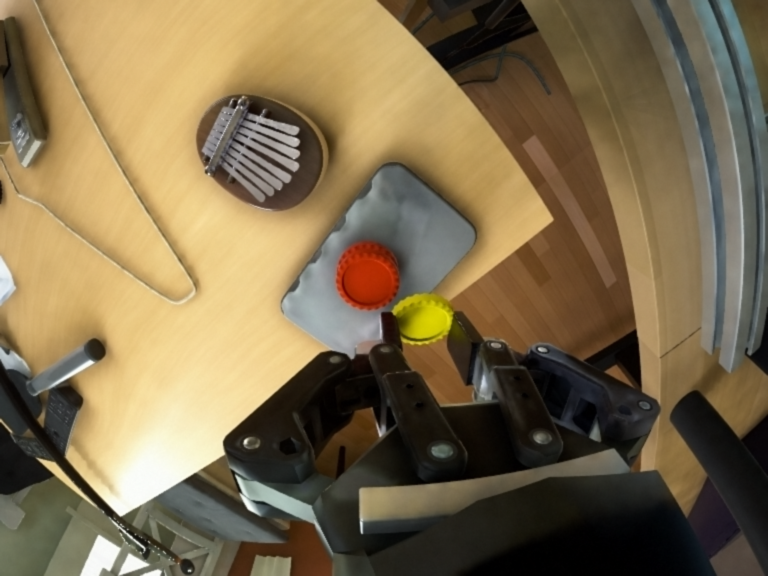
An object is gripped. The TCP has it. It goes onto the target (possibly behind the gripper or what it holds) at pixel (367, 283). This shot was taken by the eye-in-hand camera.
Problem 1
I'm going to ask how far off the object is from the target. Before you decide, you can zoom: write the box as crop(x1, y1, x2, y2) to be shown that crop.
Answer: crop(290, 160, 550, 420)
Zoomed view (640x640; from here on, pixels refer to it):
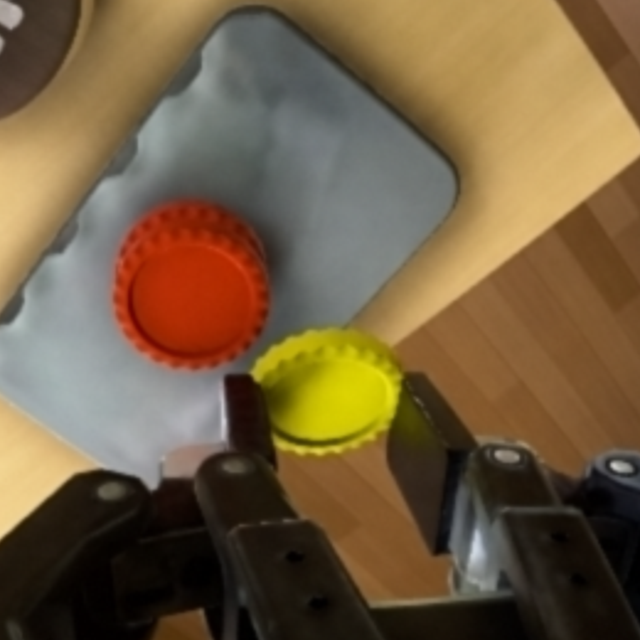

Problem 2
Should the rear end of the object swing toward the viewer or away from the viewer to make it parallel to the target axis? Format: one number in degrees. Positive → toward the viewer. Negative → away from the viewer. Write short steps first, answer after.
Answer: If it were straight, the object would be seen about 32° from end-on
It's seen about 48° from end-on
Its rear end leans 48 - 32 = 16° away from the viewer, so its leading end points toward the viewer
So: 16

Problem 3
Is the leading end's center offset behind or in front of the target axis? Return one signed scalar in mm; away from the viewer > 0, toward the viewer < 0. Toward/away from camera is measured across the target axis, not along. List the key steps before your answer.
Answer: Leading end at x=324, y=383, target at x=190, y=303
Gap along the axis ≈ 8.2 mm
Pushed straight on, it lands at x=320, y=363
Its miss has a component of 67.0 px away from the viewer
Scale that way ≈ 4.29 px/mm
Offset = 67.0 / 4.29 = 15.6 mm
So: 15.6
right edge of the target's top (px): x=270, y=299
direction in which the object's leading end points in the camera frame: [-0.06, -0.67, 0.74]
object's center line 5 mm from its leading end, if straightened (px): x=326, y=396
